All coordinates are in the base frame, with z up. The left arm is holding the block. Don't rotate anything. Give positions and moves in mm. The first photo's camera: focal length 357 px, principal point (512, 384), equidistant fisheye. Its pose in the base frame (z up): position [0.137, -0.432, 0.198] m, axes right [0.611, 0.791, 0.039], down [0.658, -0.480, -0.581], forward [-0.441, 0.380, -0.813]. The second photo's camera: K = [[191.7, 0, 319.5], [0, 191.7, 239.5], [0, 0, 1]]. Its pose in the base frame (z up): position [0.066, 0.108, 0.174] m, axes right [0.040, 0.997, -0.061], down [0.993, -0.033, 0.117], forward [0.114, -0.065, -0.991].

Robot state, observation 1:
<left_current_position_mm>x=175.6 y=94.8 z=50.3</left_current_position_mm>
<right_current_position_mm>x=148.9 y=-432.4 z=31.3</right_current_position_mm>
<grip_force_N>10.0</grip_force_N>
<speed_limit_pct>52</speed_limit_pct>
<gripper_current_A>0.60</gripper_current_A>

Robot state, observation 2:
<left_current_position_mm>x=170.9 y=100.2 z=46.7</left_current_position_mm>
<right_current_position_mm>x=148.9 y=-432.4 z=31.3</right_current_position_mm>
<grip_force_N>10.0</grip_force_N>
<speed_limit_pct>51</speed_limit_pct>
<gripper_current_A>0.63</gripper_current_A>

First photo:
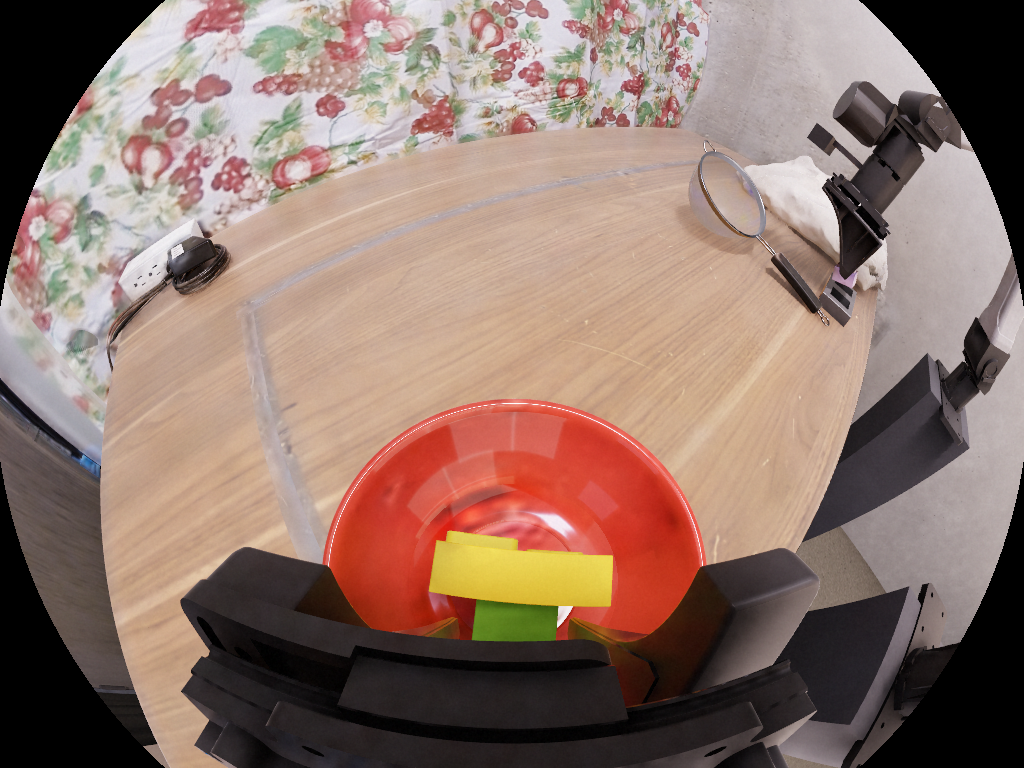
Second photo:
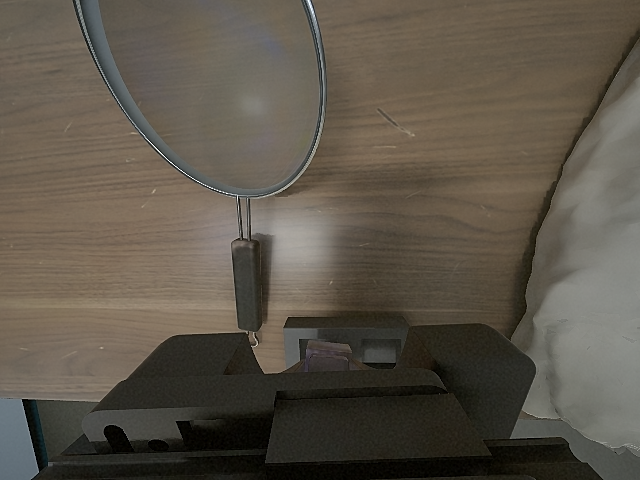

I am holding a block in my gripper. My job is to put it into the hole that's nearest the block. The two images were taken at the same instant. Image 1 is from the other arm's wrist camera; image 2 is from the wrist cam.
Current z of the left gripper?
46.7 mm

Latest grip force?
10.0 N

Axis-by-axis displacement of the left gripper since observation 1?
x=-4.7 y=5.4 z=-3.6

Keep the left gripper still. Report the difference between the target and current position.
x=0.0 y=0.0 z=0.0
